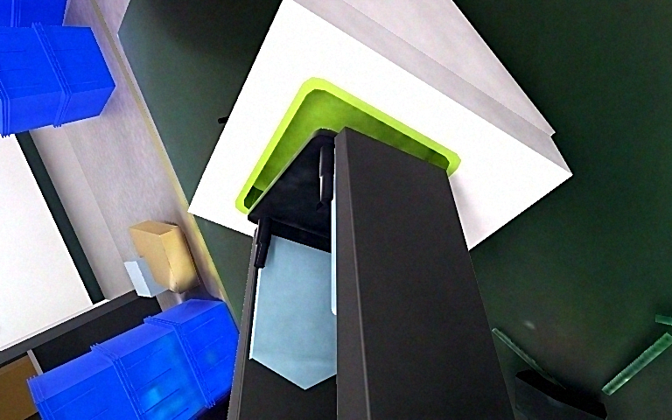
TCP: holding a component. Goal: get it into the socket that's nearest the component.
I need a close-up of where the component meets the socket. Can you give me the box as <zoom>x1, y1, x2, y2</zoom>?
<zoom>160, 0, 540, 380</zoom>
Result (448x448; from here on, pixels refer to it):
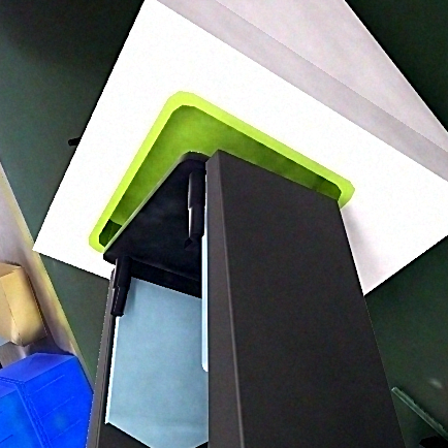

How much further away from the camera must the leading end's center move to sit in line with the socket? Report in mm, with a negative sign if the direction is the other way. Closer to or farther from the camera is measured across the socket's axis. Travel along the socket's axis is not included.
0

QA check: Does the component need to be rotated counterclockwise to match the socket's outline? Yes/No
Yes

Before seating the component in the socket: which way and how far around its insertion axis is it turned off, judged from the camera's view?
clockwise 2.2°

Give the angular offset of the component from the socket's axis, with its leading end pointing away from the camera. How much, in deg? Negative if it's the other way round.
-10.2

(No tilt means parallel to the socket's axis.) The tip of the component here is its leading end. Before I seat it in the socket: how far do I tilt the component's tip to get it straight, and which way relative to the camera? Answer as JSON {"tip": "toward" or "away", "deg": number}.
{"tip": "away", "deg": 10.2}

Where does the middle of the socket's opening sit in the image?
(212, 219)

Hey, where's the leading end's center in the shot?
(212, 235)

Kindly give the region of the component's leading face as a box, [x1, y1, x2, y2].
[100, 143, 339, 293]

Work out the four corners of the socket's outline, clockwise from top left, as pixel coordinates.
(180, 98), (348, 191), (233, 300), (94, 243)

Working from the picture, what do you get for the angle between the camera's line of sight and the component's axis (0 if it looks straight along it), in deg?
54.4

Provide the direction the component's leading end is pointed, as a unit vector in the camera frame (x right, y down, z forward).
[0.03, -0.83, 0.56]

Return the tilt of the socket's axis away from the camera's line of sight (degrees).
42.2

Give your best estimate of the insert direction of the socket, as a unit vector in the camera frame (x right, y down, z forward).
[0.04, -0.72, 0.70]

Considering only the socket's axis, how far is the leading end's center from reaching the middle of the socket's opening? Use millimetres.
6 mm

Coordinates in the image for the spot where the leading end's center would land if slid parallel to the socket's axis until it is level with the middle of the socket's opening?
(212, 219)

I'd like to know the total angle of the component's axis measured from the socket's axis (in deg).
10.3
